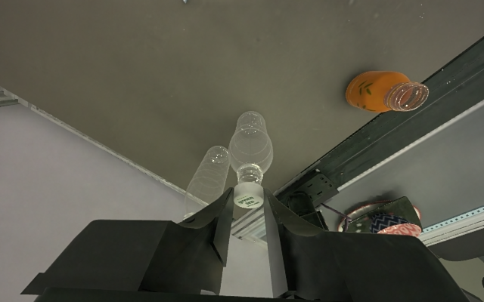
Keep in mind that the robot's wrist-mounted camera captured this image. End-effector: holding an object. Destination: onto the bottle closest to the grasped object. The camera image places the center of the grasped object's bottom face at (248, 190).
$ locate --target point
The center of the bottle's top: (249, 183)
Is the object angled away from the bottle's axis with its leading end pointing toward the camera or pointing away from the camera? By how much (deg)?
Toward, 15°
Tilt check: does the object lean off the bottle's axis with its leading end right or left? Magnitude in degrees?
Left, 1°
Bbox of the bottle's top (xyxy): [238, 175, 260, 192]
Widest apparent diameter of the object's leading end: 30 px
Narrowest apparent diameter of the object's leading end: 16 px
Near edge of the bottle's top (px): (249, 174)
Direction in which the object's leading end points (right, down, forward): [0.05, -0.69, 0.72]
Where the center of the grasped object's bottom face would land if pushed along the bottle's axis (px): (248, 182)
